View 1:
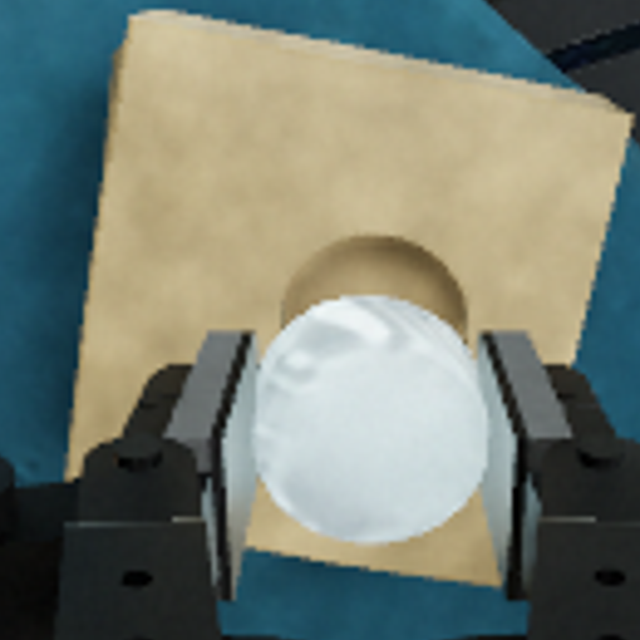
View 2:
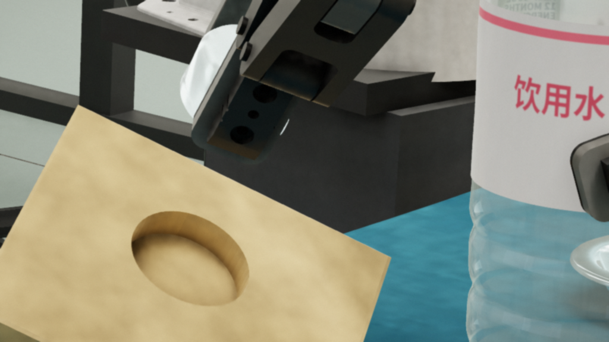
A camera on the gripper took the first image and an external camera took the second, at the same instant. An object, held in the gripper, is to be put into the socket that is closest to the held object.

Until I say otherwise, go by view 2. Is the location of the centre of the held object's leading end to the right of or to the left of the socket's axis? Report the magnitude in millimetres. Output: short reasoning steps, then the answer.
Leading end at [232, 104], socket at [190, 257]
Gap along the axis ≈ 61.2 mm
Pushed straight in, it lands at [157, 249]
Its miss has a component of 33.3 px to the left
Scale that way ≈ 3.38 px/mm
Offset = 33.3 / 3.38 = 9.9 mm
Answer: 9.9 mm left
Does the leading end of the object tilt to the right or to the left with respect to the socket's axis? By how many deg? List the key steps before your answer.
Leading end at [232, 104]
10 mm back along its center line: [245, 79]
If it were straight, that would be at [245, 79]
The difference has a component of 0.1 px to the right
At about 3.61 px/mm, that's 0.1 / 3.61 = 0.0 mm
Its tail end leans asin(0.0 / 10) = 0° that way
Answer: 0 degrees
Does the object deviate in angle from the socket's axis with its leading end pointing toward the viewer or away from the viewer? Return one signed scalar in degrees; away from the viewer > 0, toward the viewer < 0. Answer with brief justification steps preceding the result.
If it were straight, the object would be seen about 52° from end-on
It's seen about 52° from end-on
Its tail end leans 52 - 52 = 0°
Answer: 0
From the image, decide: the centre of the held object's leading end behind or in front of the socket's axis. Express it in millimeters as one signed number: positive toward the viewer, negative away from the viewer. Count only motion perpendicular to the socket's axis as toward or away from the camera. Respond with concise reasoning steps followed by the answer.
View 2: leading end at [232, 104], socket at [190, 257]
View 1: leading end at [368, 398], socket at [373, 324]
Let g be the gap along the axis, d the offset away from view 2's camera, and s the offset to the right in view 2
s ≈ -9.9 mm
In view 2 it looks 43.3 mm out along the axis: 0.75 g + 0.67 d + 0.01 s = 43.3
In view 1 it looks -0.9 mm across the axis (right is positive): 0.97 d - 0.25 s = -0.9
Solving: g = 61.0 mm, d = -3.5 mm
Answer: 3.5
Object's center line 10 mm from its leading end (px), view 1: [368, 427]
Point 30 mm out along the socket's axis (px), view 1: [374, 381]
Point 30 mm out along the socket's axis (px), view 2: [227, 189]
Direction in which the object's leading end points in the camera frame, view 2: [-0.38, 0.68, 0.63]
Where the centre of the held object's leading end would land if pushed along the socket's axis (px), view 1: [368, 274]
